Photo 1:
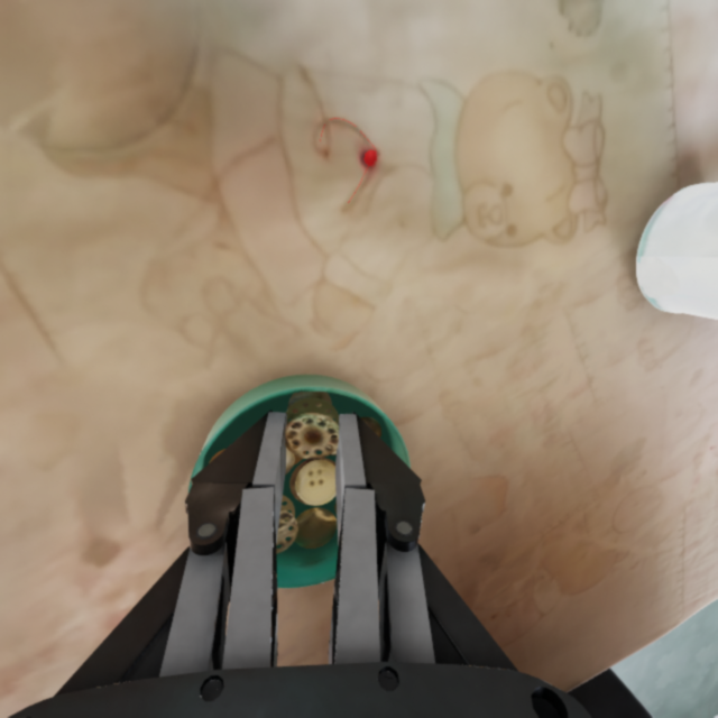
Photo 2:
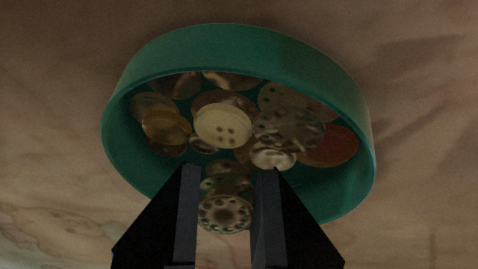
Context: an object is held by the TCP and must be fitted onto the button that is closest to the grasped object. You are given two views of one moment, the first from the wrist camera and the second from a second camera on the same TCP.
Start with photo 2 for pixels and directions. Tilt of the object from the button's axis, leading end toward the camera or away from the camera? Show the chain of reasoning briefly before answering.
Leading end at (225, 192)
10 mm back along its center line: (225, 213)
If it were straight, that would be at (220, 216)
The difference has a component of 3.1 px toward the camera
At about 1.38 px/mm, that's 3.1 / 1.38 = 2.2 mm
Its tail end leans asin(2.2 / 10) = 13° that way, so its leading end points away from the camera
Answer: away

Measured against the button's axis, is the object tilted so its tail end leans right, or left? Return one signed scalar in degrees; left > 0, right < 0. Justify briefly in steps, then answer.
Leading end at (225, 192)
10 mm back along its center line: (225, 213)
If it were straight, that would be at (220, 216)
The difference has a component of 4.2 px right
At about 2.87 px/mm, that's 4.2 / 2.87 = 1.5 mm
Its tail end leans asin(1.5 / 10) = 9° that way, so its leading end points left
Answer: -9

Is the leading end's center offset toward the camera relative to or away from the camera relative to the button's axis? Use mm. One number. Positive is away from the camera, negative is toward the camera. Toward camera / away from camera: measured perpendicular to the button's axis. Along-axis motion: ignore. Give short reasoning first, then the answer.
Photo 2: leading end at (225, 192), button at (228, 176)
Photo 1: leading end at (312, 420), button at (310, 408)
Let g be the gap along the axis, d the offset away from photo 2's camera, and s the offset to the right in photo 2
s ≈ 0.3 mm
In photo 2 it looks 5.6 mm out along the axis: 0.84 g + 0.54 d = 5.6
In photo 1 it looks 4.5 mm out along the axis: 0.38 g - 0.86 d - 0.35 s = 4.5
Solving: g = 7.9 mm, d = -1.9 mm
Answer: -1.9

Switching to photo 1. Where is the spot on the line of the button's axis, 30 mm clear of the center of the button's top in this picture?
(322, 440)

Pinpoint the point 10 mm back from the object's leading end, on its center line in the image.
(311, 436)

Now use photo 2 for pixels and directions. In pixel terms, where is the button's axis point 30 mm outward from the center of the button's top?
(212, 250)

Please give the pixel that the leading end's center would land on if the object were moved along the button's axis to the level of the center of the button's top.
(229, 174)

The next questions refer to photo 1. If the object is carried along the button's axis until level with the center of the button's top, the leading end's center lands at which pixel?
(309, 412)
